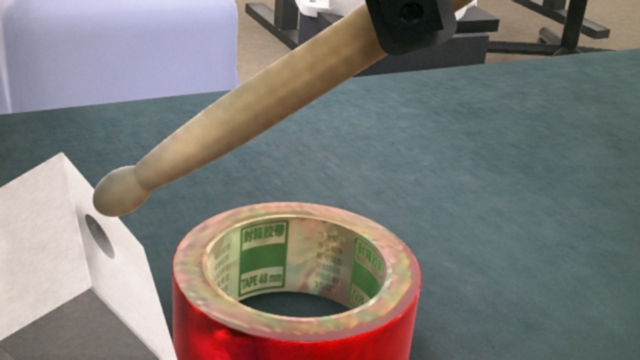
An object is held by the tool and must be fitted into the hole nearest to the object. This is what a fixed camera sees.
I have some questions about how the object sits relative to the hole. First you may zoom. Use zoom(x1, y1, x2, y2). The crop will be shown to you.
zoom(0, 70, 250, 320)
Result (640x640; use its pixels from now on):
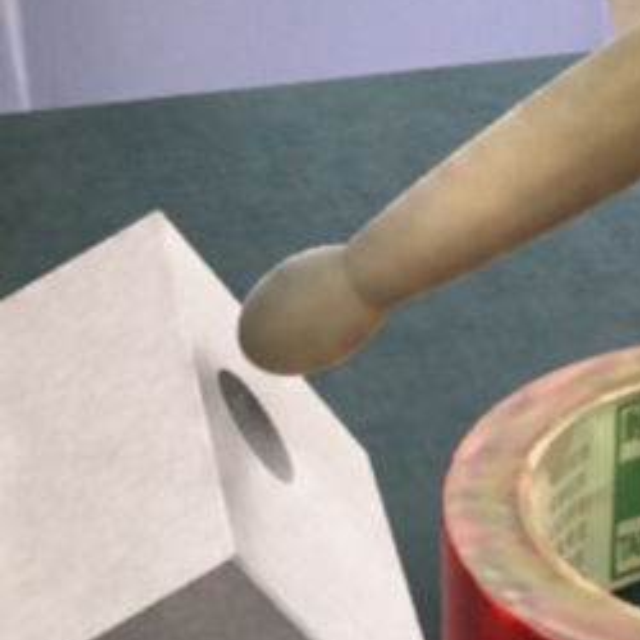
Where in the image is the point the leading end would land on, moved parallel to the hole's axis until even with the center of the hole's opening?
[213, 372]
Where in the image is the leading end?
[249, 352]
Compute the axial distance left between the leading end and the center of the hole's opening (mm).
5.4 mm
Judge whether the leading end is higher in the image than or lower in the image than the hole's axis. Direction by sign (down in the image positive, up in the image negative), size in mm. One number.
-8.9
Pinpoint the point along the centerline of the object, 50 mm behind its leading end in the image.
[542, 165]
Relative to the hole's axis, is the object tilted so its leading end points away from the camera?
Yes
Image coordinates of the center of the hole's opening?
[256, 426]
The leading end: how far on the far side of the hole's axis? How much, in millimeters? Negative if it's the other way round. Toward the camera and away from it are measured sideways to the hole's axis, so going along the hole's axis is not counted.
-4.5
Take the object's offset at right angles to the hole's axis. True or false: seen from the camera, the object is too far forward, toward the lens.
True
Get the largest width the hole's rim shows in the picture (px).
135 px
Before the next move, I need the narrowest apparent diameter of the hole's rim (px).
33 px
